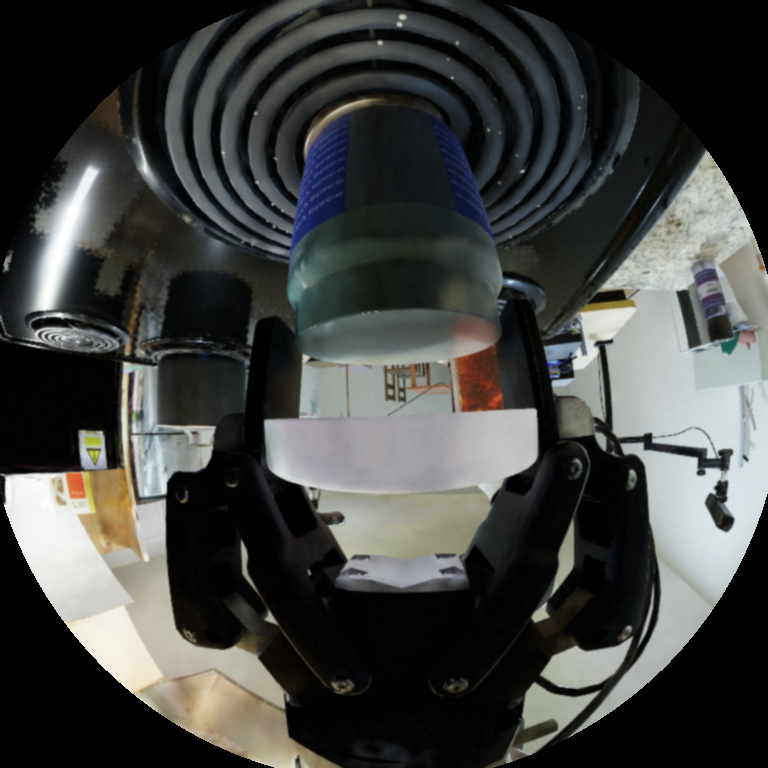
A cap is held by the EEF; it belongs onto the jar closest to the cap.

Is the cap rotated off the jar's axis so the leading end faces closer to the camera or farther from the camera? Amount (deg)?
Farther, 1°
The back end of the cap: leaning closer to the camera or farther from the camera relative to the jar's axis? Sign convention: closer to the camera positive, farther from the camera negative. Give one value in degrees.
1
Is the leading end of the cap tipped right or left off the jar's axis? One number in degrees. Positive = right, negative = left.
1
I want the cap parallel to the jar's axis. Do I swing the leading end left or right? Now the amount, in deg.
Left, 1°
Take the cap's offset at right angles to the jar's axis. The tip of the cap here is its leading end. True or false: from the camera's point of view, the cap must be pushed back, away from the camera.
True
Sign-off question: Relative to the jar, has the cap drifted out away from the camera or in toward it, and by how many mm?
In toward the camera, 7 mm
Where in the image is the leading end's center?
(399, 416)
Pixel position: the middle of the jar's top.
(398, 347)
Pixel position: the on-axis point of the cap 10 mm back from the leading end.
(400, 455)
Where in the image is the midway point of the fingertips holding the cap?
(394, 302)
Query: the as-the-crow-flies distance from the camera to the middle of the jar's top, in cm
7.9 cm
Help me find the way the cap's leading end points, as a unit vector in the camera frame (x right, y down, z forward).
[-0.02, -0.99, 0.13]
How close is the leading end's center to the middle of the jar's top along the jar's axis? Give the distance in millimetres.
20 mm
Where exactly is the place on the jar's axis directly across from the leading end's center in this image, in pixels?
(401, 416)
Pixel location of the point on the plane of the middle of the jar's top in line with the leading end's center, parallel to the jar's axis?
(395, 340)
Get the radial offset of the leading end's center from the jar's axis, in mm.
7 mm
